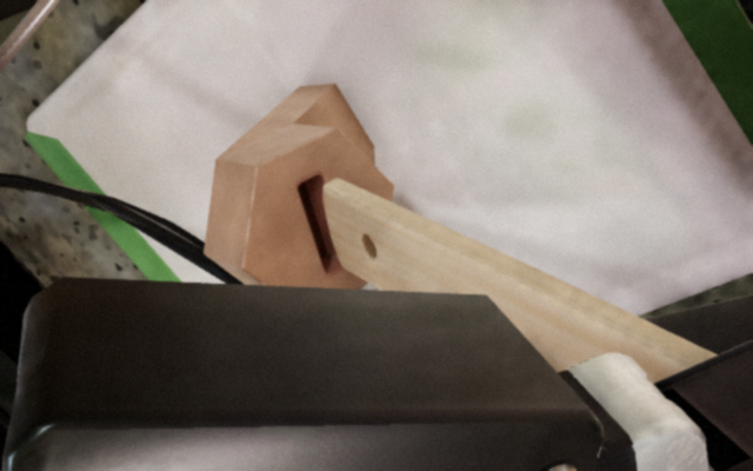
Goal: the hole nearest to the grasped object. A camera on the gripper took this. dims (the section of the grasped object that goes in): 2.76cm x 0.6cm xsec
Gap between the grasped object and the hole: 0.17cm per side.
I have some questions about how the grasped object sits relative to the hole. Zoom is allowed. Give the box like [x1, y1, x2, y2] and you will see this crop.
[220, 0, 640, 420]
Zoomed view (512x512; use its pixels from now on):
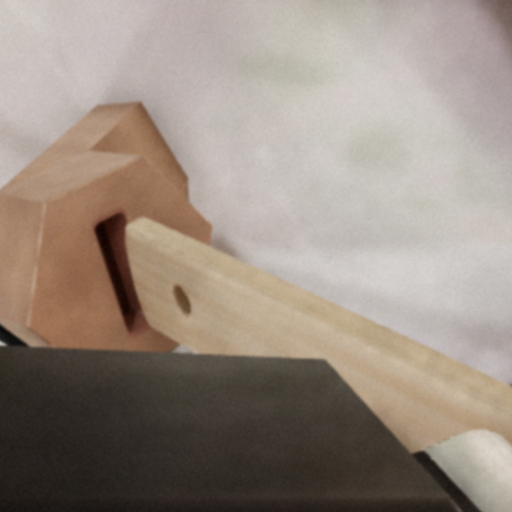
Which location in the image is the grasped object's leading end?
(139, 268)
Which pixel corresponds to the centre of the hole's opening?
(126, 273)
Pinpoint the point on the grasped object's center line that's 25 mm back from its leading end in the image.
(198, 299)
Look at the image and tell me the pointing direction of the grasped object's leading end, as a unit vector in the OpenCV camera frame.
[-0.55, -0.28, 0.78]
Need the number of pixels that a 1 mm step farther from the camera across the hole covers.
3.2
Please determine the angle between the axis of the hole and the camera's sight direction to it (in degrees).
35
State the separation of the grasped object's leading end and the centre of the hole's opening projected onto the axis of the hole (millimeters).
14.0
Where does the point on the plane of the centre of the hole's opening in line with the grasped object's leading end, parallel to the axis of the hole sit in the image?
(108, 260)
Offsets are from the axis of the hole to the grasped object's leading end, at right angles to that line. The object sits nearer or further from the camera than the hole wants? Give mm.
Nearer, 6.4 mm.
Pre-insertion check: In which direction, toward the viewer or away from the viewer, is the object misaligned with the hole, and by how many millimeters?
Toward the viewer, 6.4 mm
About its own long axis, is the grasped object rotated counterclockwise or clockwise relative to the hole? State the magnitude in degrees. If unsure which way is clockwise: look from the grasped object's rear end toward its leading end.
1° clockwise
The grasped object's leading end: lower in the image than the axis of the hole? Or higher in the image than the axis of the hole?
higher
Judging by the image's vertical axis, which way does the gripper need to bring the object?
Down
